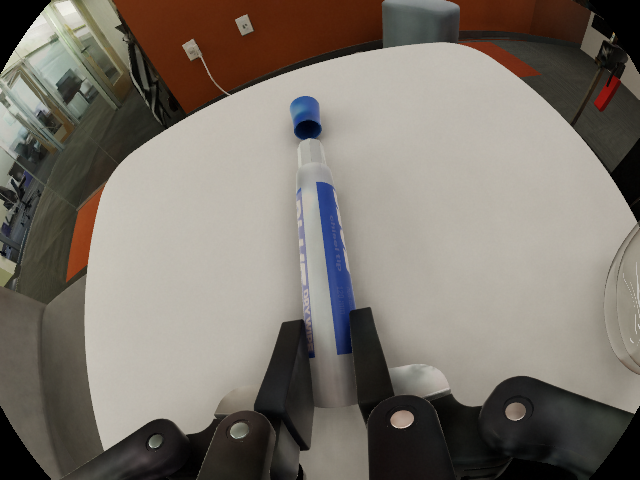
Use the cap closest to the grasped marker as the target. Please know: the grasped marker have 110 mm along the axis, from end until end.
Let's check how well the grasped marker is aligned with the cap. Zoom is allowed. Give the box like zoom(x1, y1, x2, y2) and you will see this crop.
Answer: zoom(220, 70, 380, 230)
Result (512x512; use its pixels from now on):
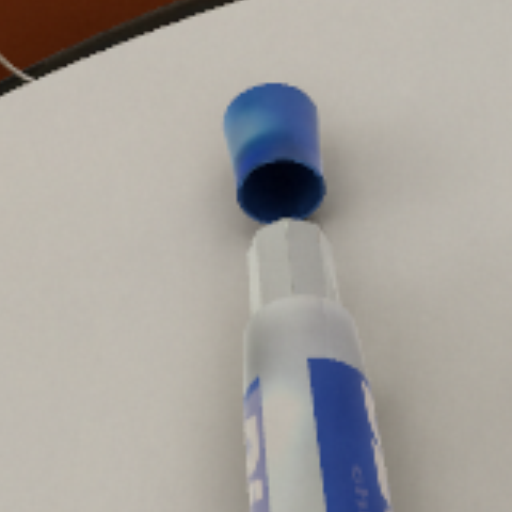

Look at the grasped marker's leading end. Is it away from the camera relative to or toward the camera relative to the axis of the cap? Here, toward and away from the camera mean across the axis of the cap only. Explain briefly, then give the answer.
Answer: Leading end at (289, 249), cap at (281, 192)
Gap along the axis ≈ 19.8 mm
Pushed straight in, it lands at (278, 175)
Its miss has a component of 17.6 px toward the camera
Scale that way ≈ 4.38 px/mm
Offset = 17.6 / 4.38 = 4.0 mm
Answer: toward

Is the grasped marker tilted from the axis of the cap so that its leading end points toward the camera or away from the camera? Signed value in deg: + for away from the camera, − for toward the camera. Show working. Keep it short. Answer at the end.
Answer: If it were straight, the grasped marker would be seen about 43° from end-on
It's seen about 41° from end-on
Its back end leans 43 - 41 = 2° toward the camera, so its leading end points away from the camera
Answer: +2

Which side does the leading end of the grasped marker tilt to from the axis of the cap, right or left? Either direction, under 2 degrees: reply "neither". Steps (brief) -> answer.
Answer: Leading end at (289, 249)
30 mm back along its center line: (306, 396)
If it were straight, that would be at (311, 400)
The difference has a component of 3.8 px left
At about 7.53 px/mm, that's 3.8 / 7.53 = 0.5 mm
Its back end leans asin(0.5 / 30) = 1° that way, so its leading end points right
Answer: neither

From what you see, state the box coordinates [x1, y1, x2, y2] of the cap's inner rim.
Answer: [240, 160, 321, 222]

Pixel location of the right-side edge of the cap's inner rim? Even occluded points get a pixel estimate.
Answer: (321, 186)

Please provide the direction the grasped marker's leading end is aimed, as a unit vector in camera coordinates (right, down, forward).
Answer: [-0.10, -0.88, 0.47]

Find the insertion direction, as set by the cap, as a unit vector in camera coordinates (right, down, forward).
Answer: [-0.12, -0.89, 0.44]

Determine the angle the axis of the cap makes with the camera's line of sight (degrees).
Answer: 39 degrees
